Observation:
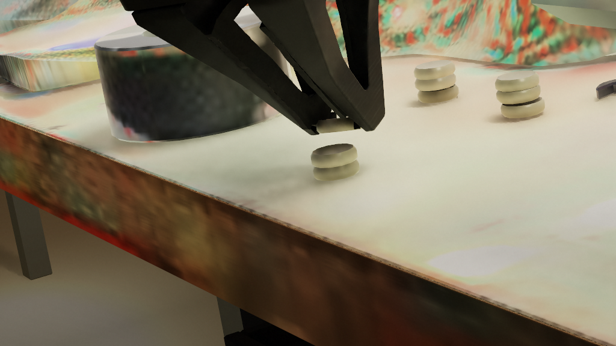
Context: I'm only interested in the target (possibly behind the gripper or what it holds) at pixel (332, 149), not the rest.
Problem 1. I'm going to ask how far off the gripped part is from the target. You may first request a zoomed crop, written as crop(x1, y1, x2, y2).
crop(290, 90, 400, 200)
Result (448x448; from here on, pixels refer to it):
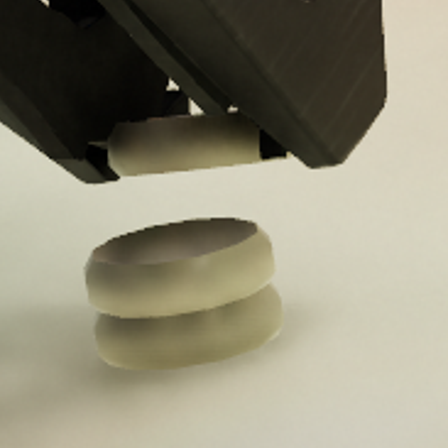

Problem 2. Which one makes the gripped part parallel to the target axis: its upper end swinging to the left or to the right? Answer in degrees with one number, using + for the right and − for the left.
-3

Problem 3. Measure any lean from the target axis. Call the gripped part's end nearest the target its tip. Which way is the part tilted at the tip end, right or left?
Left

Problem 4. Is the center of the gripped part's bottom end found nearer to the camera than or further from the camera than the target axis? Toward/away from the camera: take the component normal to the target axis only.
Further

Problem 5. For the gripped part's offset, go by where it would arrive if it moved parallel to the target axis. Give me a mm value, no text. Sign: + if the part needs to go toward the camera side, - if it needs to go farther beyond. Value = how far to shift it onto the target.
6.4

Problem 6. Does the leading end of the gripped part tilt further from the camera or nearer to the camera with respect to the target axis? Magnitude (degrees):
Nearer, 11 deg

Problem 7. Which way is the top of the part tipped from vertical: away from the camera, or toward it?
away
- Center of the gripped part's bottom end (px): (207, 167)
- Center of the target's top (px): (175, 241)
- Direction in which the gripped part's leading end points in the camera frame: [0.11, 0.99, 0.04]
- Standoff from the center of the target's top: 4.4 mm
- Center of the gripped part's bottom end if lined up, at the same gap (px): (166, 191)
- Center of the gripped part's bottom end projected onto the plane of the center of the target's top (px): (215, 216)
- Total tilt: 12 deg
